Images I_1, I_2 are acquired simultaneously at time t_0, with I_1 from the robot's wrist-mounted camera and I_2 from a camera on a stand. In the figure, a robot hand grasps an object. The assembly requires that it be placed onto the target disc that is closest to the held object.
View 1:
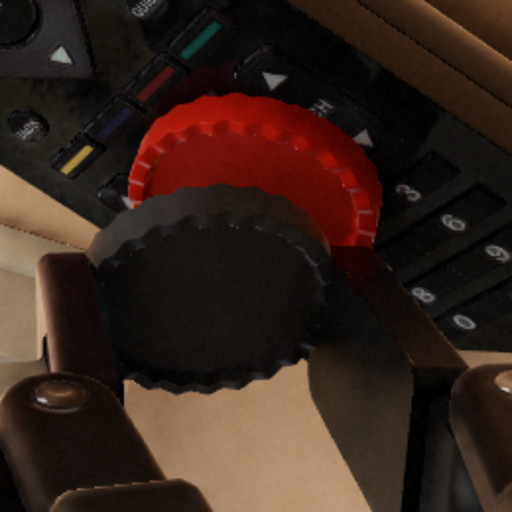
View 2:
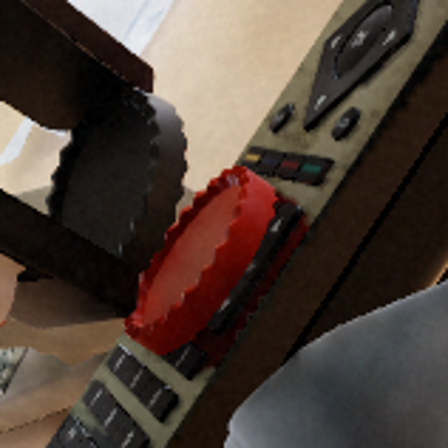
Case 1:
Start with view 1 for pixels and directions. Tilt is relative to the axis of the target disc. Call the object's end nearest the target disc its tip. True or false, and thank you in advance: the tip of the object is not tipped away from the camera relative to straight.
False
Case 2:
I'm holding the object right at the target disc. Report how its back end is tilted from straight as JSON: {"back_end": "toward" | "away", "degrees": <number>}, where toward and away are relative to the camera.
{"back_end": "toward", "degrees": 9}
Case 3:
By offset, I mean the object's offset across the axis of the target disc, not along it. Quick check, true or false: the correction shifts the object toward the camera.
True
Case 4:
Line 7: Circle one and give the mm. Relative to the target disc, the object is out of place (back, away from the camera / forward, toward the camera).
Back, away from the camera, 1.4 mm
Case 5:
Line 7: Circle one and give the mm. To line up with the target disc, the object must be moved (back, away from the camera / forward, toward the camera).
Forward, toward the camera, 1.4 mm
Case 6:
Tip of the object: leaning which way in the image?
Left
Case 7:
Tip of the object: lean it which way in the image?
Right
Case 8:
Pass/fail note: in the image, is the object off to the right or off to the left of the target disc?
Off to the left
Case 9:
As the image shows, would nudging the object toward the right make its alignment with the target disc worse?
No
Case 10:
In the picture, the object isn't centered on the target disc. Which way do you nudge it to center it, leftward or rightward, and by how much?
Rightward, 3.4 mm
